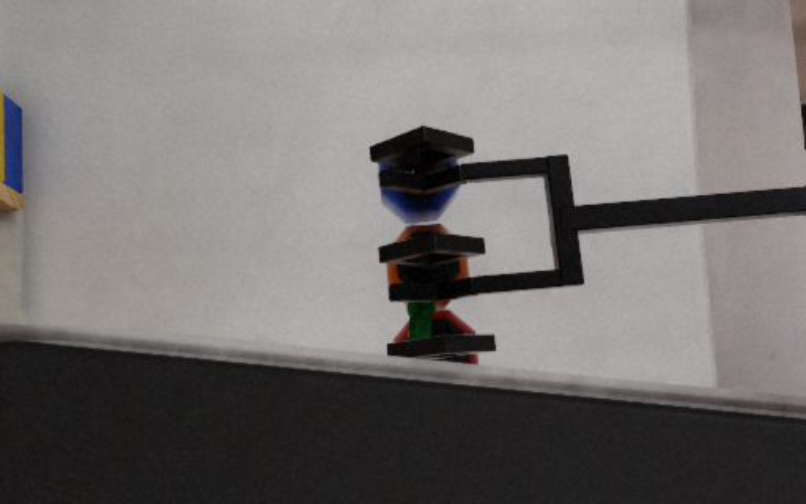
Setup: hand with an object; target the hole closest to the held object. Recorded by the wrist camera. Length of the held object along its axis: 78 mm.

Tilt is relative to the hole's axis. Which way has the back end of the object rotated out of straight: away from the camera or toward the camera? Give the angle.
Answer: Away from the camera, 9.6°
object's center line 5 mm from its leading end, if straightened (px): (424, 320)
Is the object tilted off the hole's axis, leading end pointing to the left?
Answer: no
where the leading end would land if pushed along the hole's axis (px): (419, 263)
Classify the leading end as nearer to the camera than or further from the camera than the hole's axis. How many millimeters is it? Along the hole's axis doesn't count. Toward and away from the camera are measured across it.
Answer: further, 5 mm
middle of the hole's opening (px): (432, 258)
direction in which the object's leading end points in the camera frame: [0.07, -1.00, 0.00]
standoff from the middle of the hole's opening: 5 mm
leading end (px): (422, 293)
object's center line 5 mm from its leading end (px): (420, 320)
